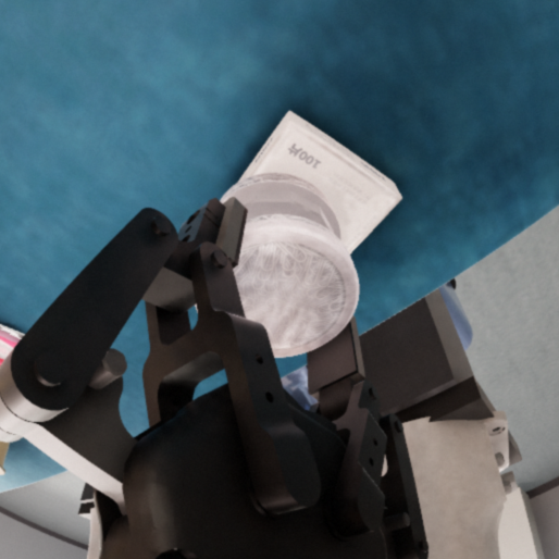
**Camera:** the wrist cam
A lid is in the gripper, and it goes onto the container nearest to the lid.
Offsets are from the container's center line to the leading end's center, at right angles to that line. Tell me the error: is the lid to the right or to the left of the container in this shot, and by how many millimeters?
To the right, 1 millimeter
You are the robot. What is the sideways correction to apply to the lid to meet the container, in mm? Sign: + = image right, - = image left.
-1 mm
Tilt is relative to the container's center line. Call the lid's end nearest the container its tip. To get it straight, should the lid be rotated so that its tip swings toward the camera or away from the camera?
Toward the camera
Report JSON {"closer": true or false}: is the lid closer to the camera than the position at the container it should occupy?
{"closer": true}
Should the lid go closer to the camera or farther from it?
Farther
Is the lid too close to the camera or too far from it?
Too close
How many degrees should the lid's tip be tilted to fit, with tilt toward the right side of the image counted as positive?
3°
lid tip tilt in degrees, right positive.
-3
